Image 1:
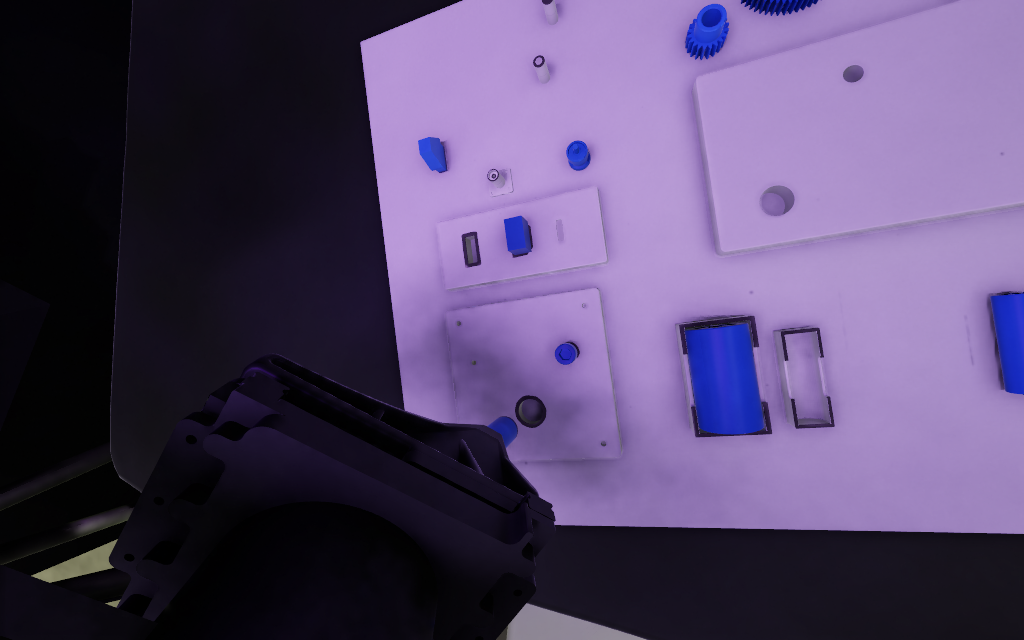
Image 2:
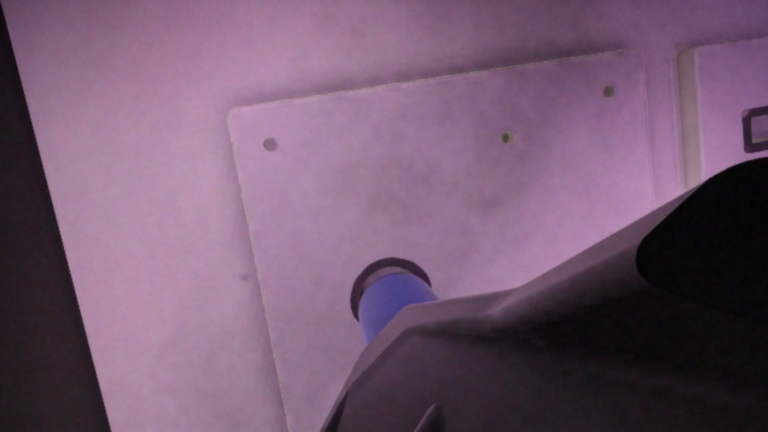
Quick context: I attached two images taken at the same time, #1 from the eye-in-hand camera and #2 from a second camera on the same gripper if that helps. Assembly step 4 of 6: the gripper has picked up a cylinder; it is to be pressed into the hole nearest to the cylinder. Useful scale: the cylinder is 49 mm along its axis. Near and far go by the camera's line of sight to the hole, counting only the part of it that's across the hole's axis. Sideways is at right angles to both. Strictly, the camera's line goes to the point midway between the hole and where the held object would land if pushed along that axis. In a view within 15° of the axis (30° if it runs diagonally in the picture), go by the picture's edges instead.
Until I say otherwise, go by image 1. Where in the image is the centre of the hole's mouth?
[530, 411]
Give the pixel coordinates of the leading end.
[505, 429]
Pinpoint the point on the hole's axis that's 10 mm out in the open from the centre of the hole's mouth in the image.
[526, 415]
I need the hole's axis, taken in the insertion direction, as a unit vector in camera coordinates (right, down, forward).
[0.29, -0.01, 0.96]
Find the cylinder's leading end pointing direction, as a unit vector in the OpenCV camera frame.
[0.31, -0.02, 0.95]
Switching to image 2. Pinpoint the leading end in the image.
[397, 310]
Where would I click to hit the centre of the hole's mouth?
[391, 298]
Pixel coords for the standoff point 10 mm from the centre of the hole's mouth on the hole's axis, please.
[397, 309]
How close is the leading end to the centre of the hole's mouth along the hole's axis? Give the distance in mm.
32.9 mm
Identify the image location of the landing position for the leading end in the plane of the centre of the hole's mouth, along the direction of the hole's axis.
[377, 271]
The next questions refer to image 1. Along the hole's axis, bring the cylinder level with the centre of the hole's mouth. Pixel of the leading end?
[520, 415]
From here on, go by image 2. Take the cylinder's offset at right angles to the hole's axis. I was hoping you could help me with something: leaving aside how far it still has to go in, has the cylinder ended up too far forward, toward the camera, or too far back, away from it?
forward
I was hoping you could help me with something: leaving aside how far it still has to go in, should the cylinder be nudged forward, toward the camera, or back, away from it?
back
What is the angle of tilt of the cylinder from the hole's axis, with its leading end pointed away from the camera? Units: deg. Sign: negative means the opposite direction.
1
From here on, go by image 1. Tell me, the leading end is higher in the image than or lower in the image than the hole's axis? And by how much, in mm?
3.5 mm lower
